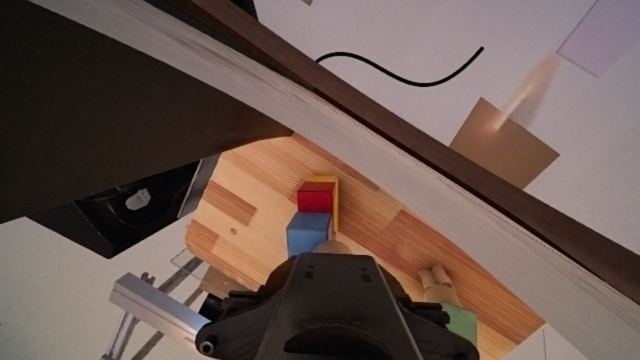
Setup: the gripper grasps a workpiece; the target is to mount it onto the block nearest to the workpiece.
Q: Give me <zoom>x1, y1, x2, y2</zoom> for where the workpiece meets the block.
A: <zoom>230, 150, 410, 330</zoom>
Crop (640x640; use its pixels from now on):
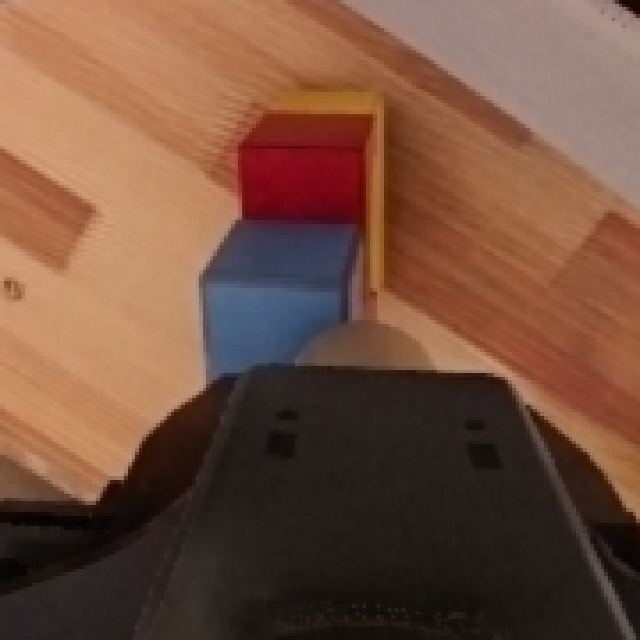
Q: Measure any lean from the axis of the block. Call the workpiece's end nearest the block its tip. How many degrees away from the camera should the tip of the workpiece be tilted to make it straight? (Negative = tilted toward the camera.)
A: -13°
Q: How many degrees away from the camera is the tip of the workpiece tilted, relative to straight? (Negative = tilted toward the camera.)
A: 13°
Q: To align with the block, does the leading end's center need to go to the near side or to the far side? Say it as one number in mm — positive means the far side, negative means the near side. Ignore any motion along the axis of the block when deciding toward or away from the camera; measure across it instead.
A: -1
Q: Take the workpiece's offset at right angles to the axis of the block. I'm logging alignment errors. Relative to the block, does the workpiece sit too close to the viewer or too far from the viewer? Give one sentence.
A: It sits too far from the viewer.
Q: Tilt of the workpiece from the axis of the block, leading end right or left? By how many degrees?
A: 3° left
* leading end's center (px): x=364, y=392
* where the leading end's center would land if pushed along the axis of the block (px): x=367, y=380
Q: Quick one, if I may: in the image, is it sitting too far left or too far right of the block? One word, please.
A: right
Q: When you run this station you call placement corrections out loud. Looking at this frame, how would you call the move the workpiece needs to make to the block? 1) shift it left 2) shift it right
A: 1
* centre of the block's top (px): x=274, y=346
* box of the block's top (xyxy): [196, 275, 350, 415]
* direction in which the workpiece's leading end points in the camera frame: [0.05, -0.07, 1.00]
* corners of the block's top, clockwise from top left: x=196, y=275, x=348, y=284, x=350, y=415, x=205, y=403
